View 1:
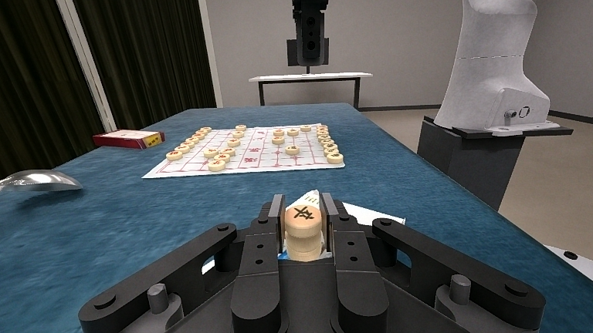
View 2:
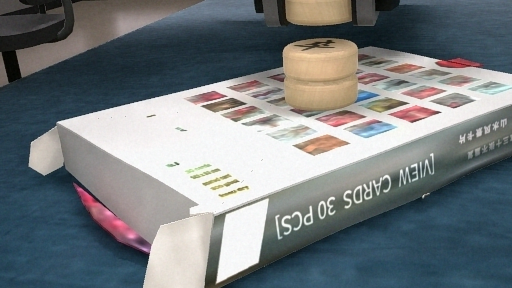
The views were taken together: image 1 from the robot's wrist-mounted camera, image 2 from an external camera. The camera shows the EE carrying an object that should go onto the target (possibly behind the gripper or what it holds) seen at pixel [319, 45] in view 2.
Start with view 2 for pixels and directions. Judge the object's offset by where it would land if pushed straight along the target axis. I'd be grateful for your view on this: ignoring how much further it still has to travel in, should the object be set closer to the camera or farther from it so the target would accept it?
closer
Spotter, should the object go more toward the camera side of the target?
Yes
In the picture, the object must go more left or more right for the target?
More left
